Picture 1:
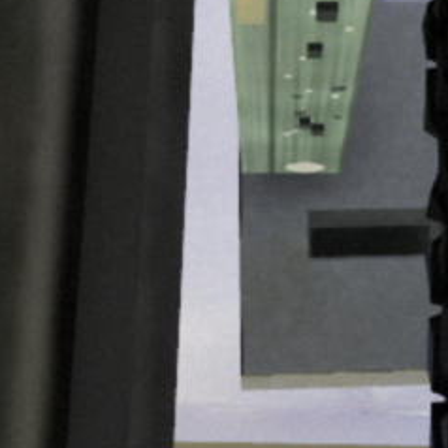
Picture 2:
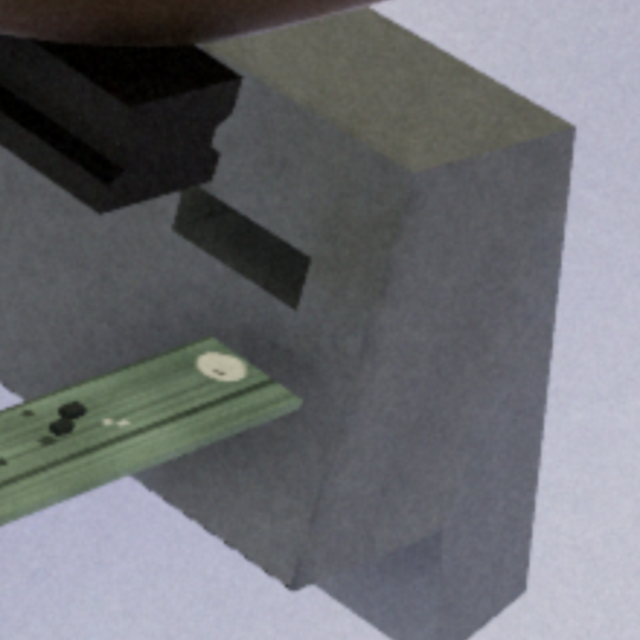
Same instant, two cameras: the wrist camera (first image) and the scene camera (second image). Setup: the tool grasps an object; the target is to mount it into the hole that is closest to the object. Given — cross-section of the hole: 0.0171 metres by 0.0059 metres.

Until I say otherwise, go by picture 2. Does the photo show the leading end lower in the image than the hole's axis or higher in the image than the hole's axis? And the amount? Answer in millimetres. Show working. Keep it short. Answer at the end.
Leading end at [254, 371], hole at [240, 243]
Gap along the axis ≈ 7.3 mm
Pushed straight in, it lands at [303, 355]
Its miss has a component of 124.8 px toward the bottom of the picture
Scale that way ≈ 10.29 px/mm
Offset = 124.8 / 10.29 = 12.1 mm
=> 12.1 mm lower
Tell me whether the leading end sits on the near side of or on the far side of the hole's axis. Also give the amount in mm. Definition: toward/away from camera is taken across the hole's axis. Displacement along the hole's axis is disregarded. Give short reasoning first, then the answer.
Leading end at [254, 371], hole at [240, 243]
Gap along the axis ≈ 7.3 mm
Pushed straight in, it lands at [303, 355]
Its miss has a component of 26.4 px to the near side
Scale that way ≈ 7.57 px/mm
Offset = 26.4 / 7.57 = 3.5 mm
=> 3.5 mm to the near side
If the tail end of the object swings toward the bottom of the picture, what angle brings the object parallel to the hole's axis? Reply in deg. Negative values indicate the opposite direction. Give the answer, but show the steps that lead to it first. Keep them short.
Leading end at [254, 371]
30 mm back along its center line: [37, 453]
If it were straight, that would be at [34, 445]
The difference has a component of 7.9 px toward the bottom of the picture
At about 11.27 px/mm, that's 7.9 / 11.27 = 0.7 mm
Its tail end leans asin(0.7 / 30) = 1° that way, so its leading end points toward the top of the picture
=> -1
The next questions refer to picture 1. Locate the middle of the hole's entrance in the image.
[375, 232]
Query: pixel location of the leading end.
[291, 169]
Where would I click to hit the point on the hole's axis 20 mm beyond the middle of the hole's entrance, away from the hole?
[390, 202]
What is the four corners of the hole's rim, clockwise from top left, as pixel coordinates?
[307, 210], [441, 207], [444, 254], [308, 257]
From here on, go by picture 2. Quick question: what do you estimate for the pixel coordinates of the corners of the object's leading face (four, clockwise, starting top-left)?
[209, 334], [302, 399], [299, 408], [207, 343]
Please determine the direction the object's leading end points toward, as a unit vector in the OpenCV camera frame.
[0.65, -0.26, 0.71]
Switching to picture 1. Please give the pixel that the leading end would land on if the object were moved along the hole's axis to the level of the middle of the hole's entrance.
[289, 181]
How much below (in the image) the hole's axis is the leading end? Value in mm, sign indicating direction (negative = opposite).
-6.4
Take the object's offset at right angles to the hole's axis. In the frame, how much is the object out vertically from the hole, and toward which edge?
6.4 mm, toward the top edge
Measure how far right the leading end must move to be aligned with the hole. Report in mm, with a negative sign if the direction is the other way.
10.9
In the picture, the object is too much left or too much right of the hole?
Too much left
